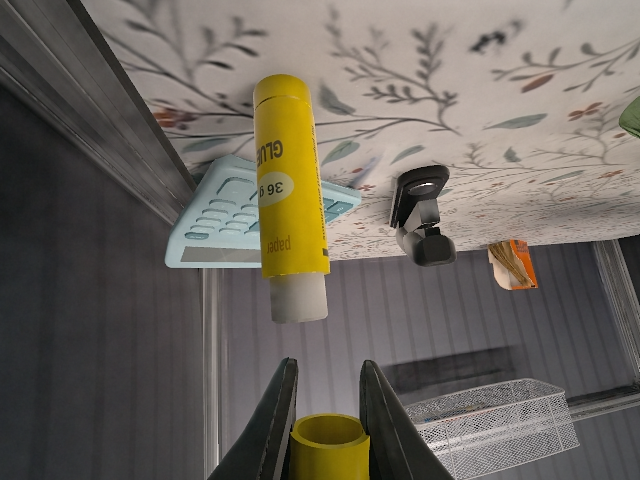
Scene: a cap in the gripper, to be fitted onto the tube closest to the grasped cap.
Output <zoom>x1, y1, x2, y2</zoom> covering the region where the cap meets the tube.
<zoom>190, 250, 420, 480</zoom>
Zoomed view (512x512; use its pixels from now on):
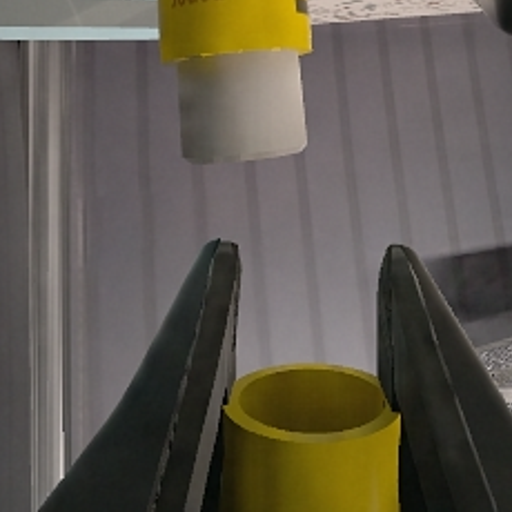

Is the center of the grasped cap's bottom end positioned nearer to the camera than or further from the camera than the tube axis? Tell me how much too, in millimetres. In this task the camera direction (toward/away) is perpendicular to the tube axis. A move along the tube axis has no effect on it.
Hard to tell from this view: probably between 14.0 mm nearer and 4.0 mm further. A closer look or another angle would help.

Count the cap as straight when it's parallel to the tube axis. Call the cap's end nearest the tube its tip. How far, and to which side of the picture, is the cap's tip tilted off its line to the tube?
6° to the right

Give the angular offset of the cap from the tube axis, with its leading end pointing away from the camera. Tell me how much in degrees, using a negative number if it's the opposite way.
2
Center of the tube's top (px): (245, 156)
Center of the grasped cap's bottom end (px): (312, 397)
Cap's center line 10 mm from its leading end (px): (312, 479)
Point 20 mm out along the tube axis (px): (257, 294)
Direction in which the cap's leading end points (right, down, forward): [0.00, -0.97, 0.25]
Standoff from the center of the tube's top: 34.2 mm
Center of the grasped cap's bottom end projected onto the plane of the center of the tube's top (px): (288, 152)
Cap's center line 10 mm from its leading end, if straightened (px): (319, 477)
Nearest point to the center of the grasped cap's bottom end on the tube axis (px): (265, 399)
